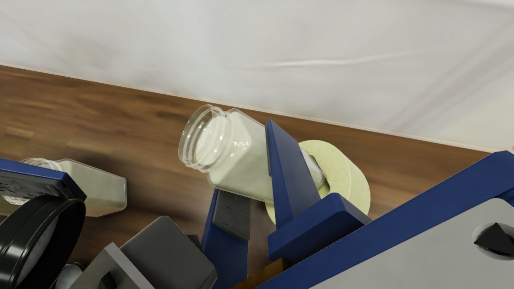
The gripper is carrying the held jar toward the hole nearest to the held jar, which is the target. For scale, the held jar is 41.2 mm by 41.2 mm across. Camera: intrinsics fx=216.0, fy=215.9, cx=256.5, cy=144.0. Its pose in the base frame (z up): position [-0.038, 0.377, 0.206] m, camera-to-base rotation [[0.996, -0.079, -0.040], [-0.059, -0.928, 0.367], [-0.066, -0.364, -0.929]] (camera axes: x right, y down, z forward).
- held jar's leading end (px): (298, 178)
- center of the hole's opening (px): (301, 183)
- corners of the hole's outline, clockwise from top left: (276, 177), (311, 152), (333, 191), (290, 217)
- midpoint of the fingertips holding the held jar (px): (257, 155)
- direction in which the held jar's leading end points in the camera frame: [0.70, 0.35, 0.62]
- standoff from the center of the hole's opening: 6.9 mm
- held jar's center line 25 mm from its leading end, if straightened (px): (280, 168)
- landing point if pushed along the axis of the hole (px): (302, 181)
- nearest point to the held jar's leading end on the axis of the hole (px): (296, 181)

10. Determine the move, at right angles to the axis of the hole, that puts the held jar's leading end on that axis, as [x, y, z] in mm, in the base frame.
[-1.5, -1.9, -0.7]

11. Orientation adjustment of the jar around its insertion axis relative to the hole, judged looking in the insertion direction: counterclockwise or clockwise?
clockwise

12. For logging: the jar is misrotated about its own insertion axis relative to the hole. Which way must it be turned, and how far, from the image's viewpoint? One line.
clockwise 8 degrees

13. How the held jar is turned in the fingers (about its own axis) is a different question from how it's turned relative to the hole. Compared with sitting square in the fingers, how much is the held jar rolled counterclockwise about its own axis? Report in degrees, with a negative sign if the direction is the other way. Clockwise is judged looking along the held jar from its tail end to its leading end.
7

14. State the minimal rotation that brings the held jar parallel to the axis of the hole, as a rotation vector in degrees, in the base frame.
[-3, 2, -3]

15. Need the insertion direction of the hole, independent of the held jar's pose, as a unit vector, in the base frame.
[0.61, -0.21, -0.77]

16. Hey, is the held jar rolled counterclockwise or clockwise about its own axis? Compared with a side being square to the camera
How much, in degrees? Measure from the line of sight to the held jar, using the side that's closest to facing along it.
clockwise, 28 degrees

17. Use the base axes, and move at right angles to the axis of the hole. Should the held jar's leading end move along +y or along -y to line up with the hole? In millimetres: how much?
-y, 1.9 mm
